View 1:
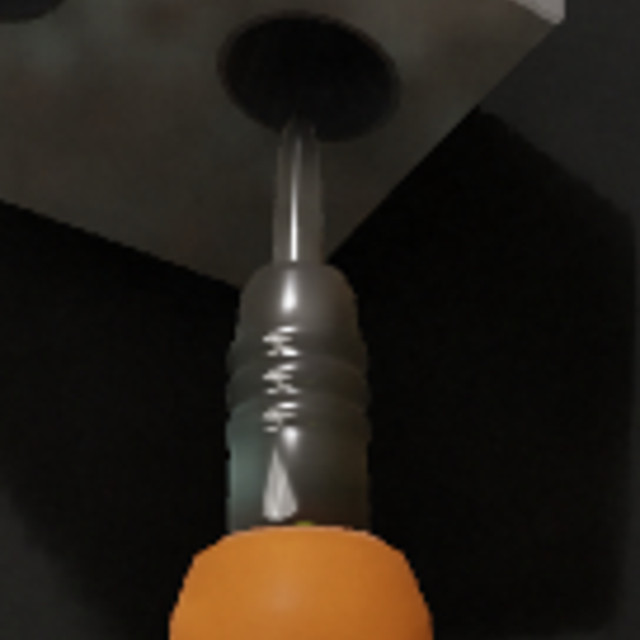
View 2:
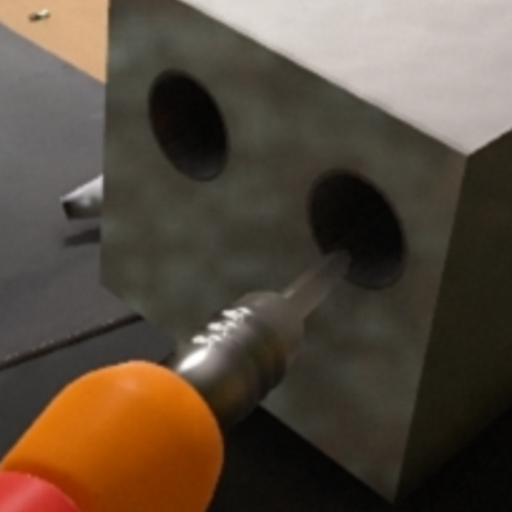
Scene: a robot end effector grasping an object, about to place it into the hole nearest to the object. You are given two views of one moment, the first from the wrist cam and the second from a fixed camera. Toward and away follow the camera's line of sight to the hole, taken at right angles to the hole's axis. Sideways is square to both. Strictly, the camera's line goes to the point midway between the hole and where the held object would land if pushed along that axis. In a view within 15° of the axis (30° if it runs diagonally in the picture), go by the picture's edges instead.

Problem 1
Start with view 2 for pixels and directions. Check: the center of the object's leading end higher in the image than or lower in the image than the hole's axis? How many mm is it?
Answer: 2 mm lower

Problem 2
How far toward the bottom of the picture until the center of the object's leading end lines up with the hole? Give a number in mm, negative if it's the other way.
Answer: -2

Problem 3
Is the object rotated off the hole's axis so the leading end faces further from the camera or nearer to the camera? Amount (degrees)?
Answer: 9.2° further

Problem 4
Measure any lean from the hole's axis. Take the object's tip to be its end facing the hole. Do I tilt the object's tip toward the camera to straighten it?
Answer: Yes.

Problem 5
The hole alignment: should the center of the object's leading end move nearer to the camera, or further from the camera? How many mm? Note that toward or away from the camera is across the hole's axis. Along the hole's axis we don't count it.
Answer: 1 mm nearer

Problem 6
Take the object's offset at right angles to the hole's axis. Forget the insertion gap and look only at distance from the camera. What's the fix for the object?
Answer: Move it toward the camera.

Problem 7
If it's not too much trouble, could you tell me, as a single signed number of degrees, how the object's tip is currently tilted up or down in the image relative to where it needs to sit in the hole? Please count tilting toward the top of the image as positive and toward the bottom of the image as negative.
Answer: +6.9°

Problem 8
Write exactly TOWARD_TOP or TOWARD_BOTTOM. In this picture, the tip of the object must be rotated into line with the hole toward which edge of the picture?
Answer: TOWARD_BOTTOM
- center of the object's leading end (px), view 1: (299,113)
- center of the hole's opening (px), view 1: (308,81)
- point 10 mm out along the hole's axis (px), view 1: (280,176)
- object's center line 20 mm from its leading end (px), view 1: (297,334)
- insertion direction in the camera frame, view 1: [0.16, -0.91, 0.38]
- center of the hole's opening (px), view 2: (355,229)
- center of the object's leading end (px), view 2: (348,253)
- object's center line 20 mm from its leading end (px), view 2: (255,340)
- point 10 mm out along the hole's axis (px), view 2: (297,265)
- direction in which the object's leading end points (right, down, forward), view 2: [0.51, -0.36, 0.78]
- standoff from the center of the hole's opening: 2 mm
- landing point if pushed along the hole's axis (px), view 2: (357,247)
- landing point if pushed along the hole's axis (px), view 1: (303,99)

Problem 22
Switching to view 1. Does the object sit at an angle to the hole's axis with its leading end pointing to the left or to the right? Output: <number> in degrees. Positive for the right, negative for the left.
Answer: -11.4

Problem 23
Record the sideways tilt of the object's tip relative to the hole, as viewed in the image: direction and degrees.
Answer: Left, 11.4°

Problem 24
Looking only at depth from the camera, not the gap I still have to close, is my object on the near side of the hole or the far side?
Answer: It's on the far side.
